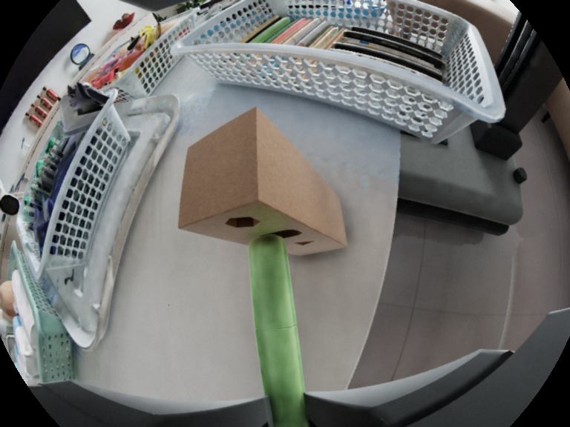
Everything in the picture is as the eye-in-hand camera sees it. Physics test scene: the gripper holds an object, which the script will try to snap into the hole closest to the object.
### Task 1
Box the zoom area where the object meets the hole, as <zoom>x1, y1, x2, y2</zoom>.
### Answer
<zoom>160, 170, 370, 380</zoom>
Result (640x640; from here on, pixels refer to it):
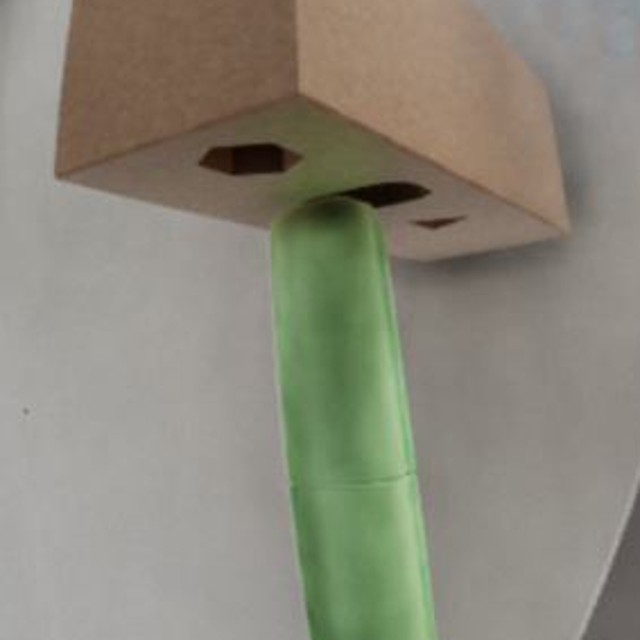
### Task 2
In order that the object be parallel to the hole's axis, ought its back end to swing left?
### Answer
yes
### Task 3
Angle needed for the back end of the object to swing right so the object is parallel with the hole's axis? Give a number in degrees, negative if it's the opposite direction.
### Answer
-2
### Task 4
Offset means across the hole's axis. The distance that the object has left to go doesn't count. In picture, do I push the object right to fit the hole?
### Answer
Yes
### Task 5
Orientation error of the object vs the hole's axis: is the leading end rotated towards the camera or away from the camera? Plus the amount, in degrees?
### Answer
3° away
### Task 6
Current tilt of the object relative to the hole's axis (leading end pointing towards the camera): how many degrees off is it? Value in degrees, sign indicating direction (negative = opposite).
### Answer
-3
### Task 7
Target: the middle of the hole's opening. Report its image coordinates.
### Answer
(364, 199)
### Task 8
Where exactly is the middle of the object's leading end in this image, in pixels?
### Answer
(322, 206)
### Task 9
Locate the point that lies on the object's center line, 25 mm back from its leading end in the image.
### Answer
(340, 386)
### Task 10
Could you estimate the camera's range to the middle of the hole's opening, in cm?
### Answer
9.2 cm
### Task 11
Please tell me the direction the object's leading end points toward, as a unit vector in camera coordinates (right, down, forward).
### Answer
[-0.11, -0.92, 0.38]
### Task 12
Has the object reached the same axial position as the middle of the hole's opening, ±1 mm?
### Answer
yes
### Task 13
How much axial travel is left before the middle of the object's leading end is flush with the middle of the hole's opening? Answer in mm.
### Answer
1 mm
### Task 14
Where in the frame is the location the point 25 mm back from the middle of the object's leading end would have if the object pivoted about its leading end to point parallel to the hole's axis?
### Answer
(335, 386)
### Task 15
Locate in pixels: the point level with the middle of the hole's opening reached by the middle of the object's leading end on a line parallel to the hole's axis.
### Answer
(321, 202)
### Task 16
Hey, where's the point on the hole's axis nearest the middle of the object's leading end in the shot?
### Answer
(365, 203)
